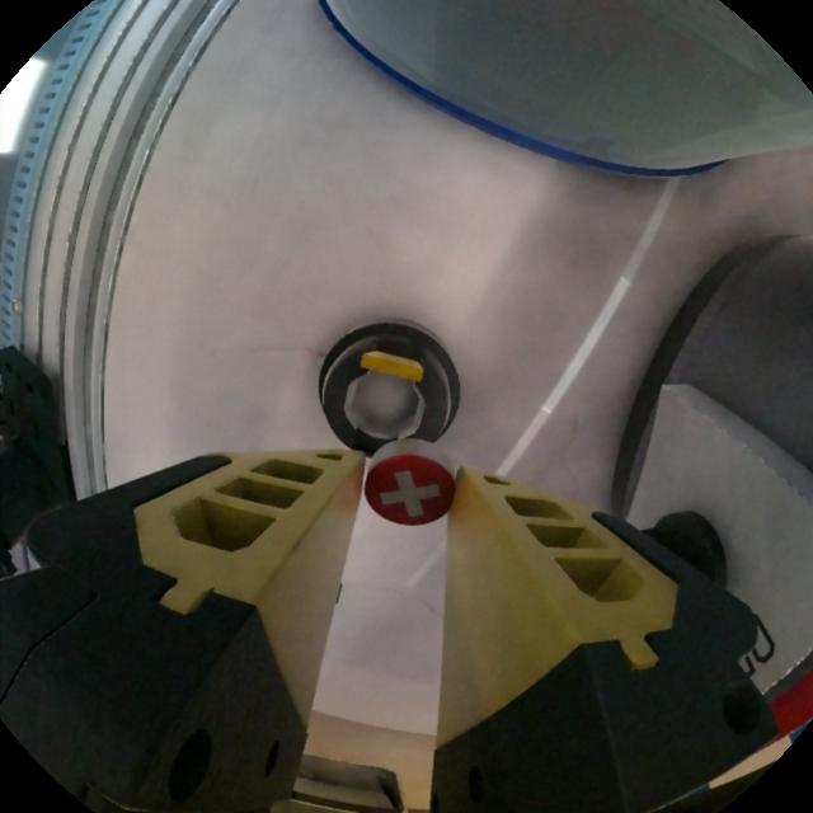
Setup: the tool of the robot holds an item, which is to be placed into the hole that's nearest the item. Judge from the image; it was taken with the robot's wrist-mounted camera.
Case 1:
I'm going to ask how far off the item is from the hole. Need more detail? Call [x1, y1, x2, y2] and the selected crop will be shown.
[290, 270, 530, 510]
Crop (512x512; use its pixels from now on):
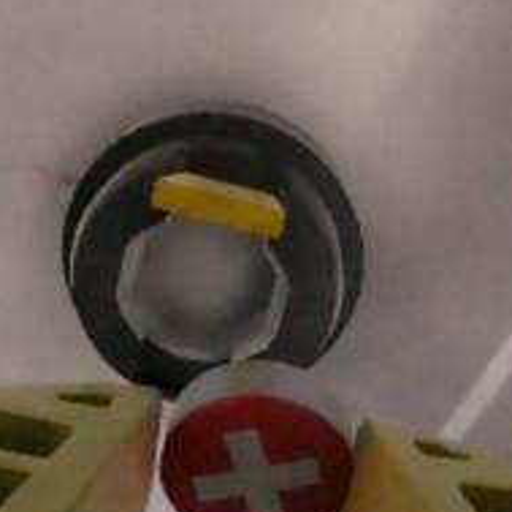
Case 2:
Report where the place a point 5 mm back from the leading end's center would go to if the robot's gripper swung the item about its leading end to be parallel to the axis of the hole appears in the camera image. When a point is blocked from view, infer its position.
(258, 461)
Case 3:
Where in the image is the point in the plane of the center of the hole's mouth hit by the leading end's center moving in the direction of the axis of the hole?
(269, 323)
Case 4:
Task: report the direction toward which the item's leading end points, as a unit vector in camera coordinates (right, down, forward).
[0.07, -0.45, 0.89]
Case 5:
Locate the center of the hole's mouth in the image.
(198, 305)
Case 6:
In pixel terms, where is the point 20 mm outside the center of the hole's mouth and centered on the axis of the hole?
(180, 368)
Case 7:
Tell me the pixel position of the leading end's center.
(260, 436)
